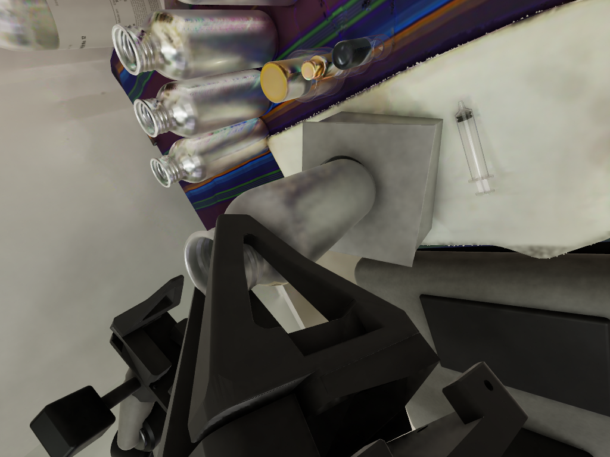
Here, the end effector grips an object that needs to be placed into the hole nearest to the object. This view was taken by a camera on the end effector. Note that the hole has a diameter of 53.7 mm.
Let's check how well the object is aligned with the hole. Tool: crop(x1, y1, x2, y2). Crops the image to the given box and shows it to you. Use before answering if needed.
crop(210, 70, 450, 310)
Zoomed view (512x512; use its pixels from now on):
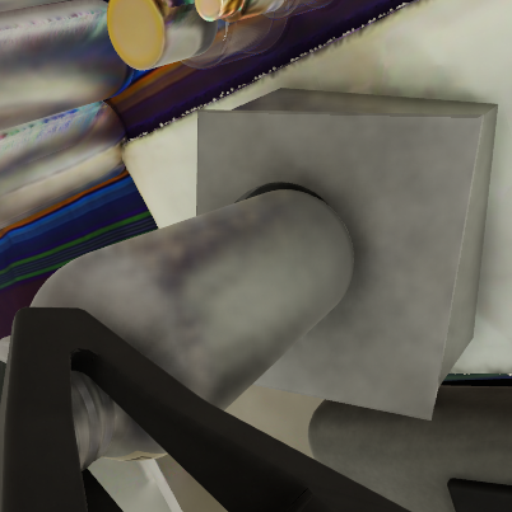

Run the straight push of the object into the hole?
Not yet. Swing the object's tail end 4 deg to the right and 2 deg toward the top of the picture, pivoting on its leading end. Move the object 6.8 mm to the left and 0.6 mm toward the top of the picture. Then guide it straight in.
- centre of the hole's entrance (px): [279, 249]
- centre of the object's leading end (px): [289, 256]
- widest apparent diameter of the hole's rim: 131 px
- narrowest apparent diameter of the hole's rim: 124 px
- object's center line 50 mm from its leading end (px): [233, 291]
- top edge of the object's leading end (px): [291, 189]
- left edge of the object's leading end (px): [229, 250]
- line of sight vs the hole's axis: 21 deg
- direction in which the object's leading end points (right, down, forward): [0.48, -0.34, 0.81]
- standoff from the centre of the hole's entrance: 9.0 mm
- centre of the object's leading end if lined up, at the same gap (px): [272, 253]
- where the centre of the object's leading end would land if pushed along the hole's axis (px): [295, 252]
